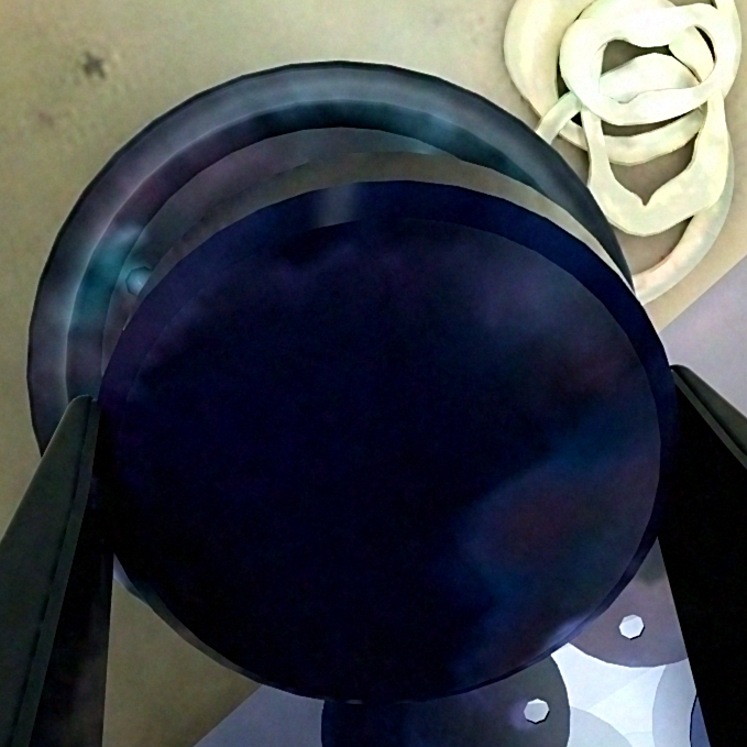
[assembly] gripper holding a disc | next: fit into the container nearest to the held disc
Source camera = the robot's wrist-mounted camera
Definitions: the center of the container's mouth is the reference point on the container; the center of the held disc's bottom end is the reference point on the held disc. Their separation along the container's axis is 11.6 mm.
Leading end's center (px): [389, 415]
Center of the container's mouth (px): [344, 371]
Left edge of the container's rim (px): [67, 376]
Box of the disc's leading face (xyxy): [112, 151, 653, 641]
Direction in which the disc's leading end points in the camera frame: [-0.11, -0.35, 0.93]
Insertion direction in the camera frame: [-0.12, -0.08, 0.99]
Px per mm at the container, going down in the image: 8.5
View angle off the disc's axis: 26°
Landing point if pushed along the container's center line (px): [386, 397]
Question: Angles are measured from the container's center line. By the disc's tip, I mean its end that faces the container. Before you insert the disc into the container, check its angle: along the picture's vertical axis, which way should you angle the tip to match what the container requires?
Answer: Down
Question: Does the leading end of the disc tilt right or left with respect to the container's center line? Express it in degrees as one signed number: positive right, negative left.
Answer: 0
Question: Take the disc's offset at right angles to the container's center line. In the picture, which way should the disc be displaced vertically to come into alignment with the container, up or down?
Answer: Up
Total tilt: 16°
